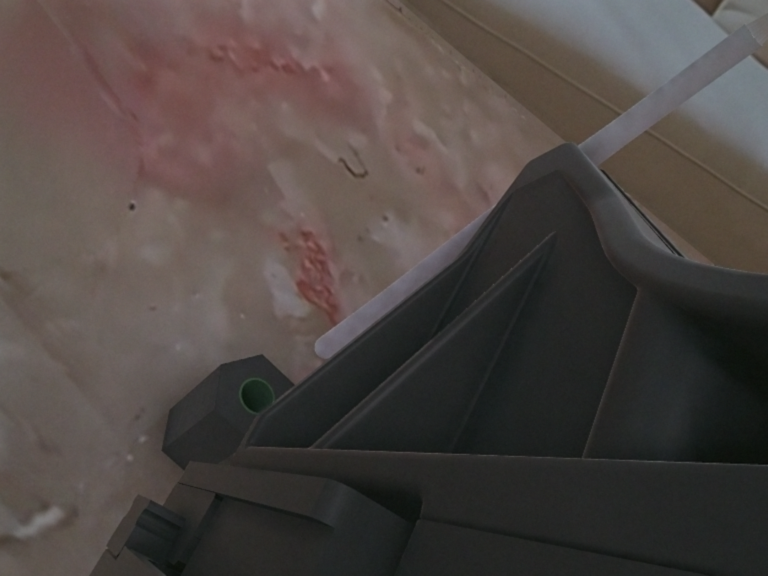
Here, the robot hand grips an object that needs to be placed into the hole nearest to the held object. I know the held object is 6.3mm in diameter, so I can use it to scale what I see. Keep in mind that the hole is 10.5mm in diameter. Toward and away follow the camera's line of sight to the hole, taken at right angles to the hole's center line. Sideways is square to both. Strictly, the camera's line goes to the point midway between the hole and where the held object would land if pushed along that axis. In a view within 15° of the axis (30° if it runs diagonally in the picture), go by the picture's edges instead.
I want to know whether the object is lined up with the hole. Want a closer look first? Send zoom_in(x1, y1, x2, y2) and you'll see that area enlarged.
zoom_in(190, 240, 410, 460)
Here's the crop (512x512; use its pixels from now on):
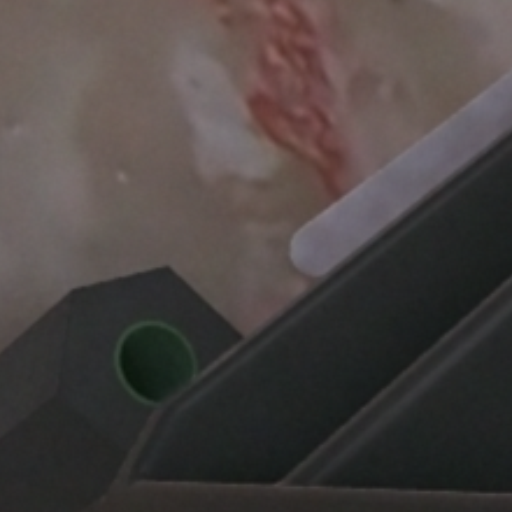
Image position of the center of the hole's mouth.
(156, 363)
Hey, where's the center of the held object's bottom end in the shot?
(302, 259)
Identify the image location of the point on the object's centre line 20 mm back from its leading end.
(396, 191)
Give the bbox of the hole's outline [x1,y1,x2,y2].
[119, 325, 192, 401]
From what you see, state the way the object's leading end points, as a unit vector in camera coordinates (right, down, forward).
[-0.59, 0.44, 0.68]
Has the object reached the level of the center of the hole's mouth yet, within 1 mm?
no
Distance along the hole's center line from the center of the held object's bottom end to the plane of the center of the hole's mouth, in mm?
30.7 mm
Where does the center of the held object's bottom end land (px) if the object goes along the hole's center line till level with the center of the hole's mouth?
(185, 345)
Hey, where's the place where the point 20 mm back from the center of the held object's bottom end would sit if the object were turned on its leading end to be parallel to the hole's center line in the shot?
(394, 192)
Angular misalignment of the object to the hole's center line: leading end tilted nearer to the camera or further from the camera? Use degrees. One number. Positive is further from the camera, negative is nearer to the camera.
-1
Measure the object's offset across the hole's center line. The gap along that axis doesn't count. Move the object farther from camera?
No
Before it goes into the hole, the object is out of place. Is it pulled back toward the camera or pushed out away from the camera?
Pushed out
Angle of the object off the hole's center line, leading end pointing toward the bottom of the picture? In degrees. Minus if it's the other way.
0
